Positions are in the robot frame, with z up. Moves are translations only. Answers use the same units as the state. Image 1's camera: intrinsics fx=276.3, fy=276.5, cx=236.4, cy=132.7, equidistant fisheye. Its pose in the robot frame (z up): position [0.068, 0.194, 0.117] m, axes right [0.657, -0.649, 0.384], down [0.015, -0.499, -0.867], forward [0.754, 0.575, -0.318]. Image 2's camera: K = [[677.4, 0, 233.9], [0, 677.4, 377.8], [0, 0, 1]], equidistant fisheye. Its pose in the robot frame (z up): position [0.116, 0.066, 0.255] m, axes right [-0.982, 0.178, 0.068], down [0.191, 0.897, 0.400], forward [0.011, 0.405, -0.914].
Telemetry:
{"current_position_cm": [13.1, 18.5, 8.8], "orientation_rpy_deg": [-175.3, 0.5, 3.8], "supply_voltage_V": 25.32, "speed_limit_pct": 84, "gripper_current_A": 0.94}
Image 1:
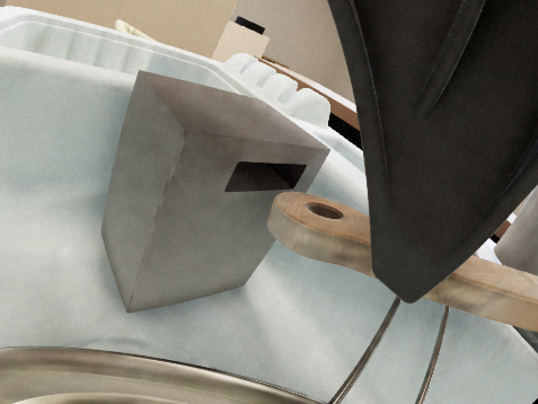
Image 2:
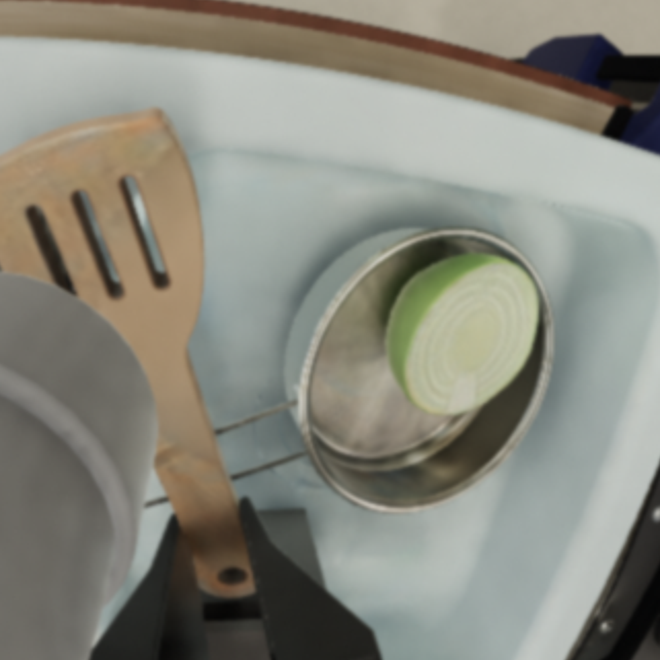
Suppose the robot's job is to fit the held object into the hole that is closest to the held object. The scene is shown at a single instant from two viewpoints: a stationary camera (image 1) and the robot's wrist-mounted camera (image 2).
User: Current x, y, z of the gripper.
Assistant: [13.1, 18.5, 8.8]

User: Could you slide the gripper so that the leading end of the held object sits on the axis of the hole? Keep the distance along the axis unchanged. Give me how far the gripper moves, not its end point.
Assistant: [-0.1, 0.0, 0.5]

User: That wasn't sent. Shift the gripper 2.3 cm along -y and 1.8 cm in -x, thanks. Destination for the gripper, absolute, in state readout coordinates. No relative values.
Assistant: [11.3, 16.2, 8.8]
